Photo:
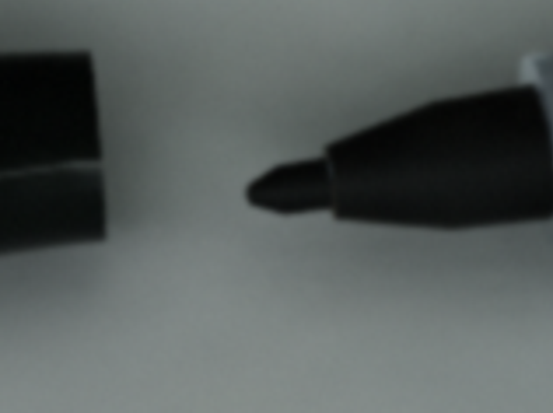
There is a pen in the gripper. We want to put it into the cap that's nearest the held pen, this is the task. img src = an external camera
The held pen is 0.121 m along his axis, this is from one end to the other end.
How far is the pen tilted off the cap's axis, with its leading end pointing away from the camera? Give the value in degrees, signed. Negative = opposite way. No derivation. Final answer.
-3.0
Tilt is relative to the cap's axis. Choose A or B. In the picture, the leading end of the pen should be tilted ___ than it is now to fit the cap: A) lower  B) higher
B
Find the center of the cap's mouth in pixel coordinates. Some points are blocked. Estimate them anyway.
(97, 146)
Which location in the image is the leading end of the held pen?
(245, 195)
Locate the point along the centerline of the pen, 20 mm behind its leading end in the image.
(493, 158)
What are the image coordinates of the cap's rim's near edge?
(99, 145)
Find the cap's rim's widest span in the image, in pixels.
168 px
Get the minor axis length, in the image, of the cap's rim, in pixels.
5 px
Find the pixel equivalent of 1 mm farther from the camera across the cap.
0.3
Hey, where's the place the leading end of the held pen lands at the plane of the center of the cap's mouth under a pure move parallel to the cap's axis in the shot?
(104, 206)
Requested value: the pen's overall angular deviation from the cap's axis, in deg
5.1°
